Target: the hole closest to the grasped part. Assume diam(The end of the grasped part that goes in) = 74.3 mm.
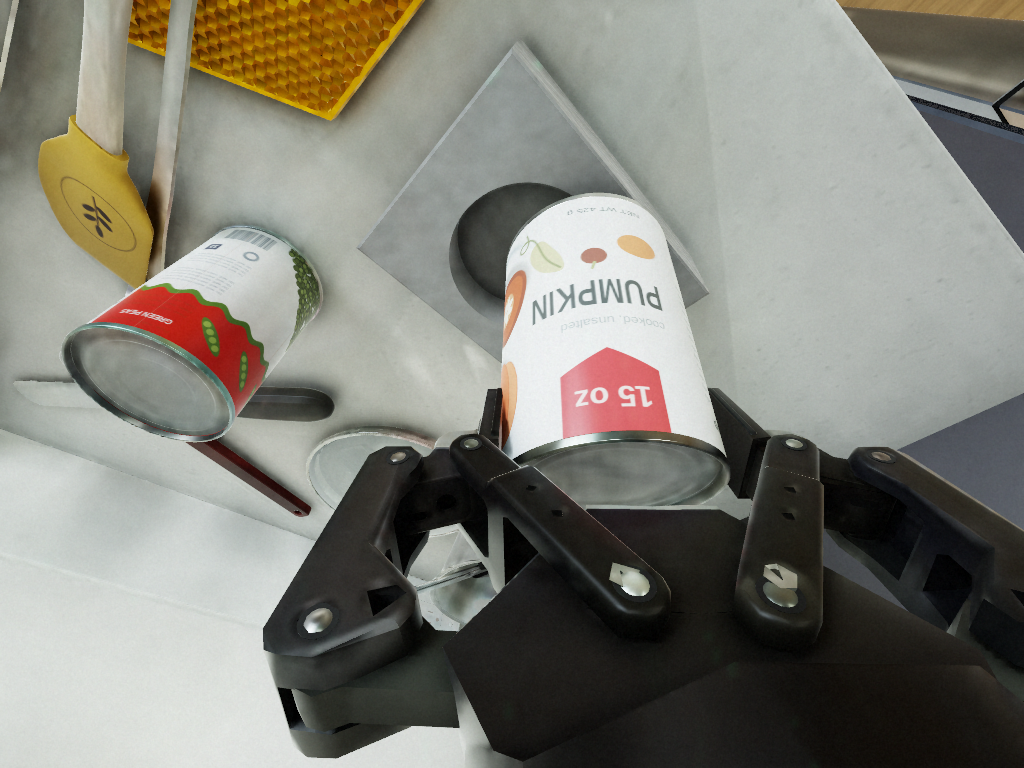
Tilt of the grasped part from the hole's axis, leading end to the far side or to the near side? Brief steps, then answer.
Leading end at (584, 263)
50 mm back along its center line: (593, 345)
If it were straight, that would be at (590, 323)
The difference has a component of 23.9 px to the far side
At about 2.07 px/mm, that's 23.9 / 2.07 = 11.5 mm
Its back end leans asin(11.5 / 50) = 13° that way, so its leading end points to the near side
So: Near side

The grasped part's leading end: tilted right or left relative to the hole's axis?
Left

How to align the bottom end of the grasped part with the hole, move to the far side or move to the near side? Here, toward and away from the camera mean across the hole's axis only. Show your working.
Leading end at (584, 263), hole at (526, 264)
Gap along the axis ≈ 10.9 mm
Pushed straight in, it lands at (583, 253)
Its miss has a component of 9.8 px to the near side
Scale that way ≈ 1.87 px/mm
Offset = 9.8 / 1.87 = 5.2 mm
So: Far side

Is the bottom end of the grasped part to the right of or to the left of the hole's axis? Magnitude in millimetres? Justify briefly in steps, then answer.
Leading end at (584, 263), hole at (526, 264)
Gap along the axis ≈ 10.9 mm
Pushed straight in, it lands at (583, 253)
Its miss has a component of 57.1 px right
Scale that way ≈ 2.01 px/mm
Offset = 57.1 / 2.01 = 28.4 mm
So: Right, 28.4 mm
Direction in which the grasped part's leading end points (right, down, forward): [0.02, -0.82, 0.57]
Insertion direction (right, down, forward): [0.08, -0.67, 0.74]
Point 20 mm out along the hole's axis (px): (523, 283)
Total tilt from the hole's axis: 14 deg
